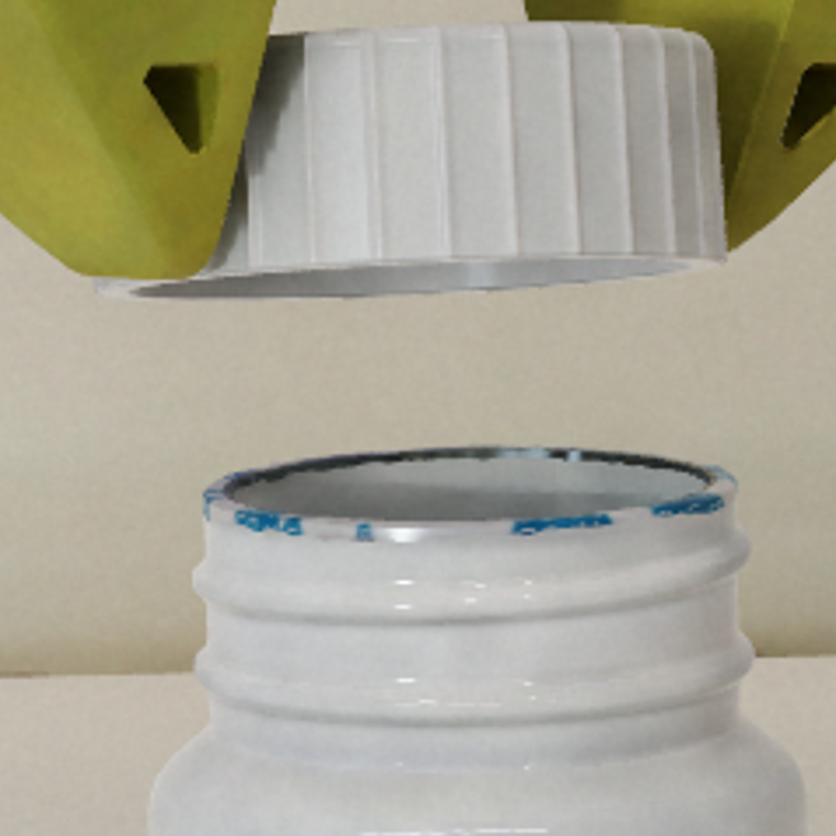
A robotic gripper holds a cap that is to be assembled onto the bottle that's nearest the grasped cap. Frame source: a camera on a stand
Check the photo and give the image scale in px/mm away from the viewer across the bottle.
2.3
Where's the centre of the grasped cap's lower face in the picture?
(409, 280)
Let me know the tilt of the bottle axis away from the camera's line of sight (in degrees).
81.4 degrees
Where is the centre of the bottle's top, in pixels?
(469, 482)
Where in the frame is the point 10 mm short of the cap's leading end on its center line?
(402, 130)
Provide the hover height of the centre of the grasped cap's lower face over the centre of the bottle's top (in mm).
13.0 mm
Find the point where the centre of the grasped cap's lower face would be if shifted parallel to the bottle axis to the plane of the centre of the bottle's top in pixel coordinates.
(414, 473)
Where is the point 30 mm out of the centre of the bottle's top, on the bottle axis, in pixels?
(458, 29)
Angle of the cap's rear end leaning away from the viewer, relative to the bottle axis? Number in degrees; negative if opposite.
+10.2
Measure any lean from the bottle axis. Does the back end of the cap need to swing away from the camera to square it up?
No
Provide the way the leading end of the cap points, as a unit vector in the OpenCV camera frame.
[0.05, 1.00, -0.06]
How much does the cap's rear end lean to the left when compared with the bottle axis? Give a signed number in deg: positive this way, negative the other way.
+1.4
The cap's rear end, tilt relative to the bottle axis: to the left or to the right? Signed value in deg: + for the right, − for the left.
-1.4
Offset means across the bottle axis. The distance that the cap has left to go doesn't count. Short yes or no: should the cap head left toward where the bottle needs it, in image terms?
No
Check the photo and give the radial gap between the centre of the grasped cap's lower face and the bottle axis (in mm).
5.9 mm
